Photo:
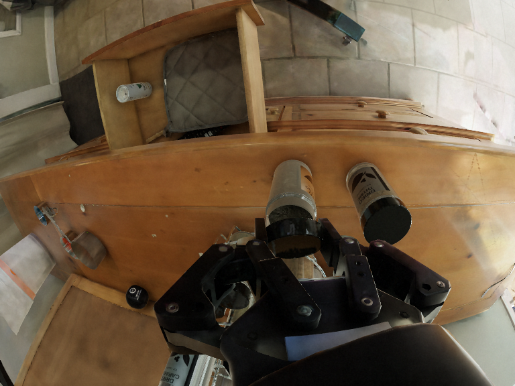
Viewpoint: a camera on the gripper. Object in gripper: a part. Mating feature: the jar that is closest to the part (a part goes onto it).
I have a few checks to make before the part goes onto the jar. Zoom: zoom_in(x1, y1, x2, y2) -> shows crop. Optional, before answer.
zoom_in(230, 160, 340, 270)
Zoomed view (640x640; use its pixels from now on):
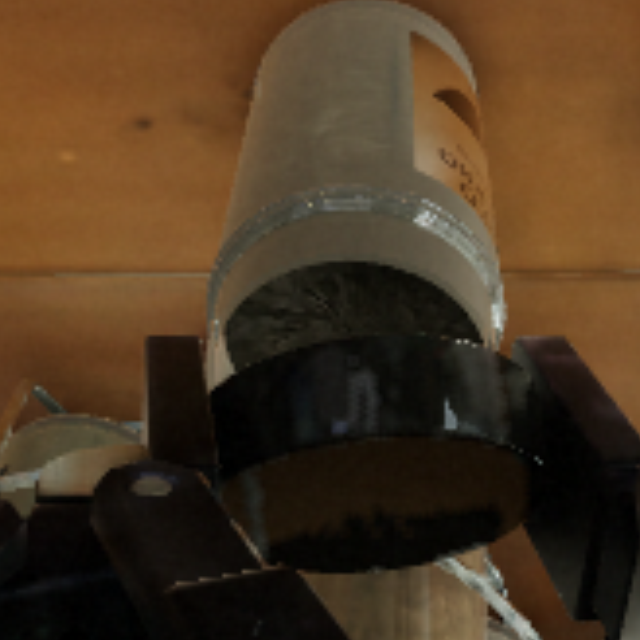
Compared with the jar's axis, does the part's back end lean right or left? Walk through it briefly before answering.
Leading end at (365, 422)
10 mm back along its center line: (372, 494)
If it were straight, that would be at (362, 475)
The difference has a component of 10.8 px right
At about 8.19 px/mm, that's 10.8 / 8.19 = 1.3 mm
Its back end leans asin(1.3 / 10) = 7° that way, so its leading end points left
Answer: right
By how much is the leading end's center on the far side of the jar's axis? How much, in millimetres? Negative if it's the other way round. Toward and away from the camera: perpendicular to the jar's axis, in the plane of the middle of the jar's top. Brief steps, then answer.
Leading end at (365, 422), jar at (350, 377)
Gap along the axis ≈ 12.4 mm
Pushed straight on, it lands at (368, 362)
Its miss has a component of 15.1 px closer to the camera
Scale that way ≈ 5.85 px/mm
Offset = 15.1 / 5.85 = 2.6 mm
Answer: -2.6
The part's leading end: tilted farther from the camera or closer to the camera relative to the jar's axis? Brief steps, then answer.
If it were straight, the part would be seen about 40° from end-on
It's seen about 63° from end-on
Its back end leans 63 - 40 = 23° farther from the camera, so its leading end points closer to the camera
Answer: closer
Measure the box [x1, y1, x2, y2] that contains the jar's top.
[204, 252, 497, 485]
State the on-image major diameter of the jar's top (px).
293 px
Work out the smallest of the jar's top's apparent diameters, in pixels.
231 px
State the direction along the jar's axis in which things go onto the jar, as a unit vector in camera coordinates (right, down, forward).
[0.16, -0.50, 0.85]
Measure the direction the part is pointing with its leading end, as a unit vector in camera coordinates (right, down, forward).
[0.00, -0.80, 0.61]
